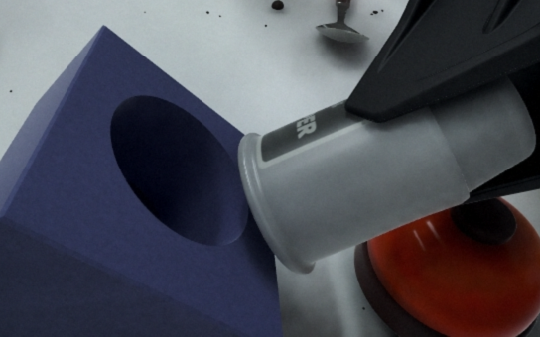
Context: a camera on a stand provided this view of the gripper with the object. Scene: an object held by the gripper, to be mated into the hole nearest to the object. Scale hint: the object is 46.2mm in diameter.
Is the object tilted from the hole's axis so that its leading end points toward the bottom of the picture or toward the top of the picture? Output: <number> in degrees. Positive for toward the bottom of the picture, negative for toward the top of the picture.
-11.7
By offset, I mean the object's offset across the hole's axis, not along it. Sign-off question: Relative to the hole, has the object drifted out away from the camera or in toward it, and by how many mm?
Out away from the camera, 17.4 mm
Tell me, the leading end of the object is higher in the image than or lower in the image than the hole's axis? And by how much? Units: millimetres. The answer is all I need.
Lower, 24.6 mm
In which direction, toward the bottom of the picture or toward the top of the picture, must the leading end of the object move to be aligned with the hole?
Up
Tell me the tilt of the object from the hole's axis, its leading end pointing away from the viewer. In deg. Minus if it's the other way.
-7.0
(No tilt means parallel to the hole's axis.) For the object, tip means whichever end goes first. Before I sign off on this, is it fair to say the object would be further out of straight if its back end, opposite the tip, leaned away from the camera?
Yes
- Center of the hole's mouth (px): x=186, y=165
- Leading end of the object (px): x=274, y=202
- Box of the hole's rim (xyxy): [110, 95, 248, 245]
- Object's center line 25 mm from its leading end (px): x=349, y=171
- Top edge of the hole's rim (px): x=135, y=96
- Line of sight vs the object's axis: 72.1°
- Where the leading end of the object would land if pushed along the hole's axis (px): x=259, y=213
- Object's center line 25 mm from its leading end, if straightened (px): x=338, y=158
